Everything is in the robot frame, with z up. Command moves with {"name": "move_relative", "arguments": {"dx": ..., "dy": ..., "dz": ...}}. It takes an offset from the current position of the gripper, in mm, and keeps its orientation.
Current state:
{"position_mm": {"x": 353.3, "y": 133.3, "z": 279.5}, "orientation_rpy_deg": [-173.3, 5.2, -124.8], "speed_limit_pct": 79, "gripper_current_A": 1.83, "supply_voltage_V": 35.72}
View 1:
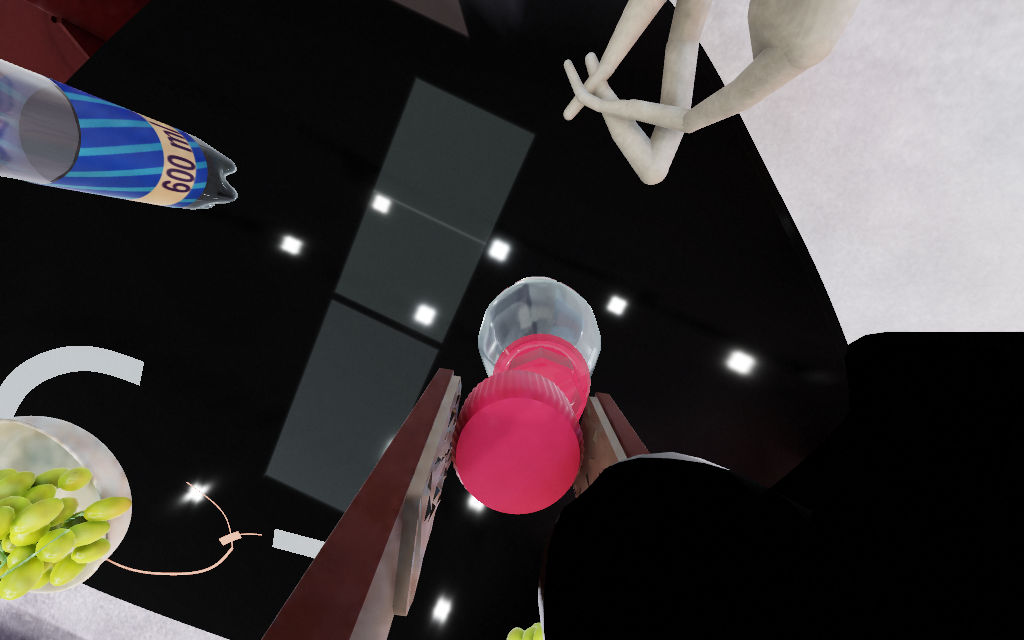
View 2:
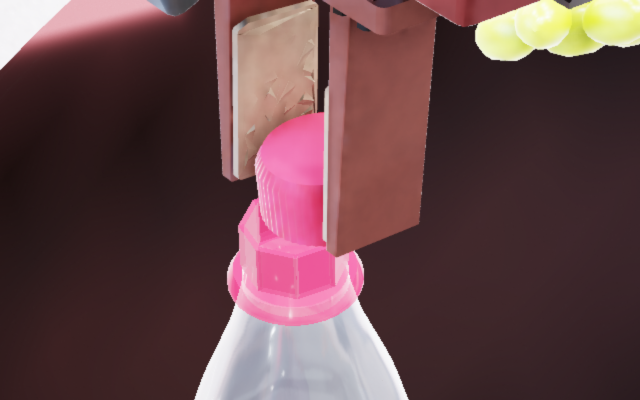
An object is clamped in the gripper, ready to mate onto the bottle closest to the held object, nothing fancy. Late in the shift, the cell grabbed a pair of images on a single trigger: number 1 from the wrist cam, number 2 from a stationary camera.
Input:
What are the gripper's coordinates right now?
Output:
{"x": 353.3, "y": 133.3, "z": 279.5}
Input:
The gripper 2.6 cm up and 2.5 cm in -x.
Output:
{"name": "move_relative", "arguments": {"dx": -25.0, "dy": 0.0, "dz": 26.0}}
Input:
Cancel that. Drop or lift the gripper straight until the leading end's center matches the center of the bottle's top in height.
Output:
{"name": "move_relative", "arguments": {"dx": 0.0, "dy": 0.0, "dz": -6.4}}
